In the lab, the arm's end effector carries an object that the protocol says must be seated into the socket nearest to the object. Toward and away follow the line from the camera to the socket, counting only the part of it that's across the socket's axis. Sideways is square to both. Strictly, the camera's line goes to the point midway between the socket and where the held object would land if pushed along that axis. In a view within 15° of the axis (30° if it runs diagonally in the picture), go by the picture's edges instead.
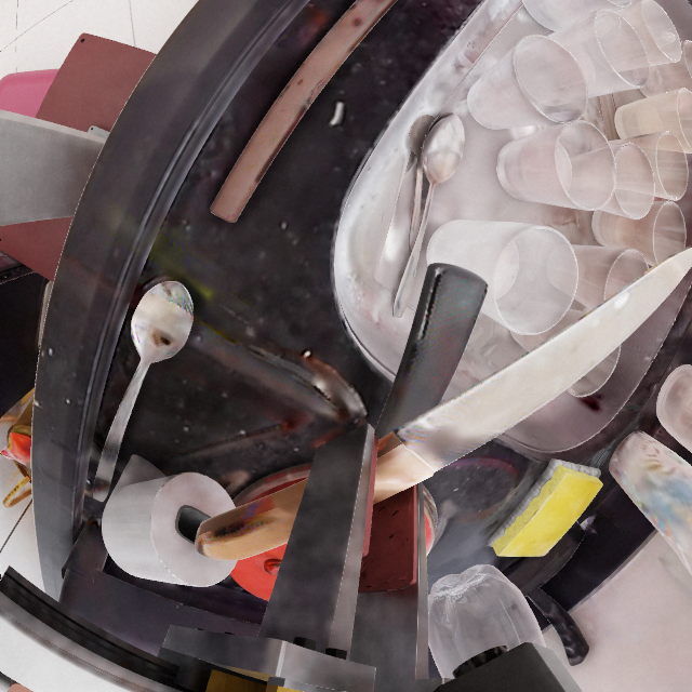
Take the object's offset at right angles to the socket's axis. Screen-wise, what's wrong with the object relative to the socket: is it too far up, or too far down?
It's too far down on the screen.

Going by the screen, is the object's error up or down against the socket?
The error is down on the screen.

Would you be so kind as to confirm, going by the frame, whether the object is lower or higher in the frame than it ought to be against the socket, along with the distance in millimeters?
Lower, 9.0 mm

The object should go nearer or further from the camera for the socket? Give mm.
Further, 4.0 mm.

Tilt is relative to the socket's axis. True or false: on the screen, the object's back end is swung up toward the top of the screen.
True
